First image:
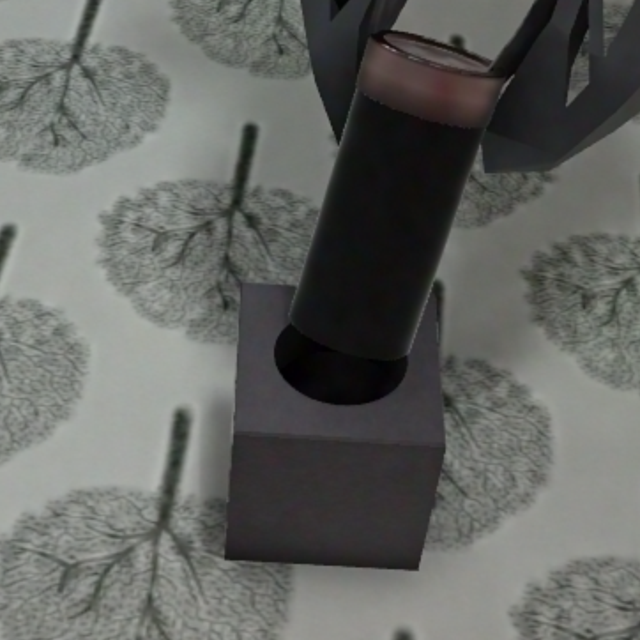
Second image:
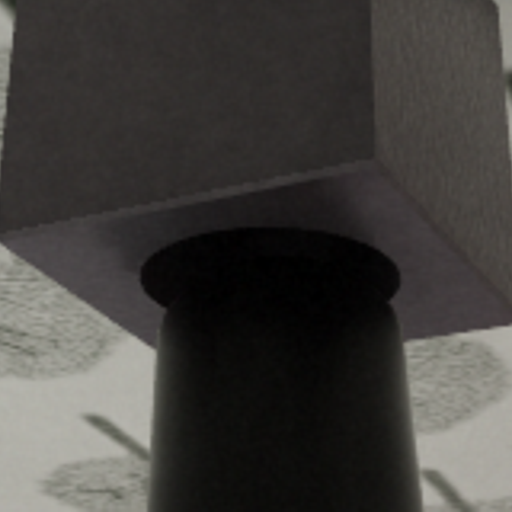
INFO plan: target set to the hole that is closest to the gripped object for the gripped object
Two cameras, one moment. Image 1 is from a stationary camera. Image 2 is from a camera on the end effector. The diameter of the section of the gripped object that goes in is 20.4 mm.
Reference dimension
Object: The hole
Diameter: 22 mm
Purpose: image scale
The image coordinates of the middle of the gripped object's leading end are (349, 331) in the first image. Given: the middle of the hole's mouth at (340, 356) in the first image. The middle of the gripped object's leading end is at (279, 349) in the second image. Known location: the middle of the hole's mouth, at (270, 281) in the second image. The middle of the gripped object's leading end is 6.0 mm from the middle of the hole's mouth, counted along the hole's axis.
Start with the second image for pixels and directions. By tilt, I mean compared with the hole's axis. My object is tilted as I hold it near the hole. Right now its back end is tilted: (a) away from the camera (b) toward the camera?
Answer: b

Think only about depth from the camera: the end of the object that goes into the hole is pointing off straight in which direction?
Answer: Away from the camera

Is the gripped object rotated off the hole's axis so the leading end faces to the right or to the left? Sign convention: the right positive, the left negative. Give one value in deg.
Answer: -1

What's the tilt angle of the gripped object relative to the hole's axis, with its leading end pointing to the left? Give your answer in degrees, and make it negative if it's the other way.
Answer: 1
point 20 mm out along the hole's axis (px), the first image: (353, 265)
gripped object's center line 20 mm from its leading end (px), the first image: (386, 215)
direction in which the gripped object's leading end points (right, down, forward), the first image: [-0.25, 0.87, 0.43]
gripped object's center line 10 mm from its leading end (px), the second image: (282, 442)
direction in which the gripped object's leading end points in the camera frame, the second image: [0.01, -0.51, 0.86]
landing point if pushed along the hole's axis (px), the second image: (279, 280)
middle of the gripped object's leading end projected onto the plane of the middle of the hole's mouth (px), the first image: (345, 357)

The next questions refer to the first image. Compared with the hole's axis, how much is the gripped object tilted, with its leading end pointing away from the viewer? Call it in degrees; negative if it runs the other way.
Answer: -24

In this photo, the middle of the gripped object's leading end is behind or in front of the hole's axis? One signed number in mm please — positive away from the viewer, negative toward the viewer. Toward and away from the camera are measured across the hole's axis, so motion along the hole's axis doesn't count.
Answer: -0.1
